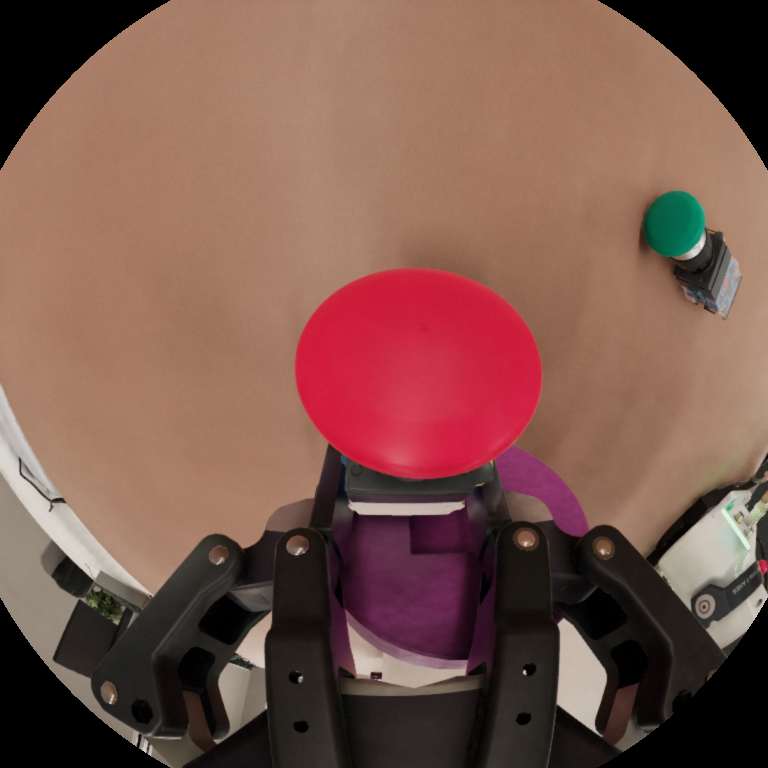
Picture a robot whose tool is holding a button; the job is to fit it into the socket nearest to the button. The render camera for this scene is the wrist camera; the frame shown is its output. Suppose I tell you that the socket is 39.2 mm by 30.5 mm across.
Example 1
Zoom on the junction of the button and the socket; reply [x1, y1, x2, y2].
[200, 200, 610, 610]
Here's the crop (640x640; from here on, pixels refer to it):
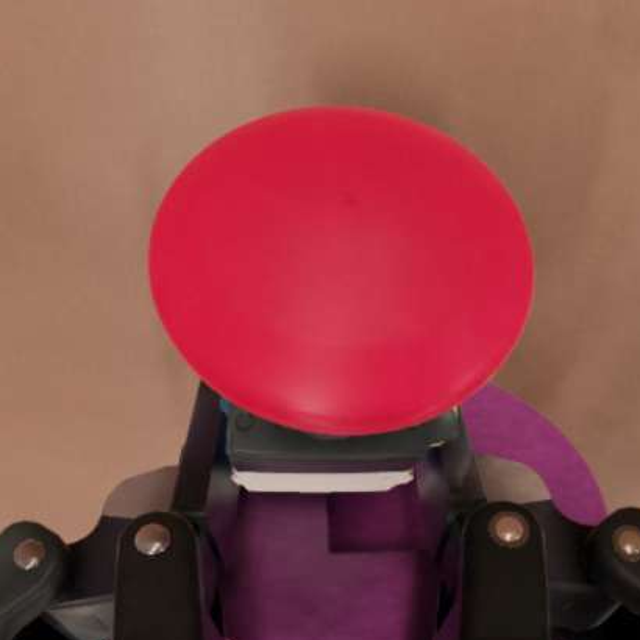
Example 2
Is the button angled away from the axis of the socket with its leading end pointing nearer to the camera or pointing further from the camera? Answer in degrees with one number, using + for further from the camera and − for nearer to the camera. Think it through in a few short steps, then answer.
If it were straight, the button would be seen about 43° from end-on
It's seen about 15° from end-on
Its back end leans 43 - 15 = 28° nearer to the camera, so its leading end points further from the camera
Answer: 28
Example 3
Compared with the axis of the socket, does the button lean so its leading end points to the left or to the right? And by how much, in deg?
Left, 5 degrees
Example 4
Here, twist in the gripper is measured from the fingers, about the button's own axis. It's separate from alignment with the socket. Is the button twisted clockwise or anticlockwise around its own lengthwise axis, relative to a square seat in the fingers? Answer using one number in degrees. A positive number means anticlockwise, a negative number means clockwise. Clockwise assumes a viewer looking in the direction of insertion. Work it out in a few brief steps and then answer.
Across its leading end, its midline runs from (250, 434) to (384, 434)
Square in the fingers, that would run from (250, 435) to (384, 433)
So it's rolled about 1° clockwise
Answer: -1
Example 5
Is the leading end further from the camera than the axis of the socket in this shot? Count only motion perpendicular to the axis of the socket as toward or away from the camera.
Yes
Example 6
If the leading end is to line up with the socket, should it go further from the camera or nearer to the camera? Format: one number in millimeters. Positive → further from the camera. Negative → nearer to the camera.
-7.9
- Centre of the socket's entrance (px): (409, 494)
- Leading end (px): (317, 435)
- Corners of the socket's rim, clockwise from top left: (324, 447), (471, 443), (503, 540), (328, 553)
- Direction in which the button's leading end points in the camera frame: [0.02, 0.54, 0.84]
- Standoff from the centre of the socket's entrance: 6.5 mm
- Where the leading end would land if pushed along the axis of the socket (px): (316, 453)
